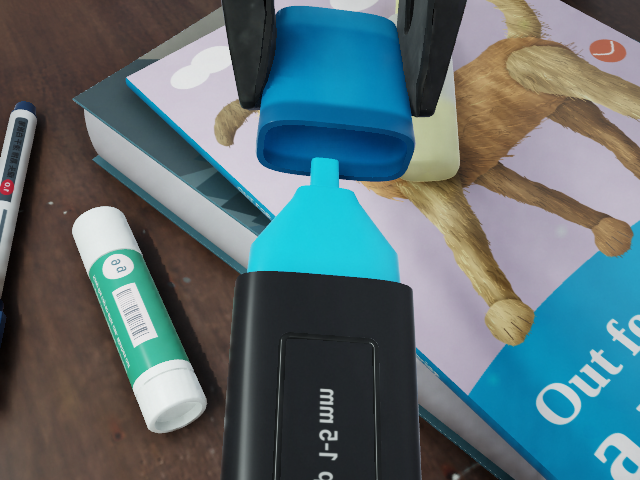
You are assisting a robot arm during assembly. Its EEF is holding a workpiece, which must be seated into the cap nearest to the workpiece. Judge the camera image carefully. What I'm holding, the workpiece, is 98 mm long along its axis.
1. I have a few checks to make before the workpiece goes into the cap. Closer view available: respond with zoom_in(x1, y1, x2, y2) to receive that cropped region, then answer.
zoom_in(210, 80, 480, 350)
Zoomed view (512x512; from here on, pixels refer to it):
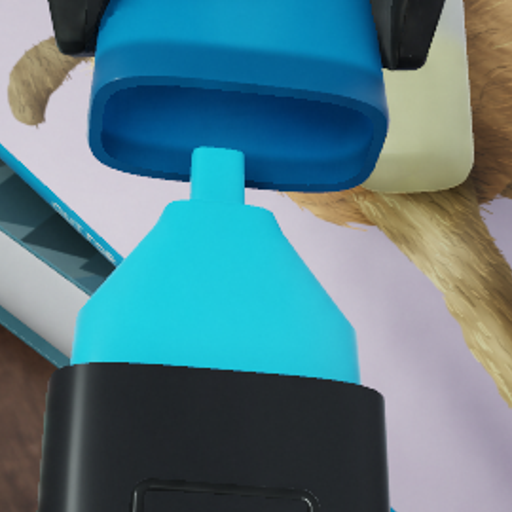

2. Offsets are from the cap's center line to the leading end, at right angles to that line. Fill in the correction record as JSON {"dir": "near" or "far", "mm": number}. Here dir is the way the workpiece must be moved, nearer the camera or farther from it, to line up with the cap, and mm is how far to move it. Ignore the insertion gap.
{"dir": "near", "mm": 0.7}

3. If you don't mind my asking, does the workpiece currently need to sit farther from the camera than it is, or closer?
closer

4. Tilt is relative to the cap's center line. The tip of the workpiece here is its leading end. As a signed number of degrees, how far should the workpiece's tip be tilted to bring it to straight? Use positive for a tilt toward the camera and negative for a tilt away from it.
-8°

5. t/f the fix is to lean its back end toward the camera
true

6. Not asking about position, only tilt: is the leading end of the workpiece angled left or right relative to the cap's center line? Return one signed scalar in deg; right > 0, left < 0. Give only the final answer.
+1

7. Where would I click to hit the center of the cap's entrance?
[237, 137]

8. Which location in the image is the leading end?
[217, 148]

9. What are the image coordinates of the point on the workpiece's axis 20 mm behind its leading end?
[214, 345]

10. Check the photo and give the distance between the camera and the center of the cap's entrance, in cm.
12.0 cm

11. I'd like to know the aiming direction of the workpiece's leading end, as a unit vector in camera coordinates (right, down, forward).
[0.02, -0.88, 0.48]

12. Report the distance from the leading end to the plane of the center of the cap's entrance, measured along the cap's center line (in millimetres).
0.7 mm

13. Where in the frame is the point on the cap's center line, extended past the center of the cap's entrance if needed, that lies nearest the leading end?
[237, 142]

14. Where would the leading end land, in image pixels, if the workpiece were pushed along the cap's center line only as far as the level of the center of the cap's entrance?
[217, 142]
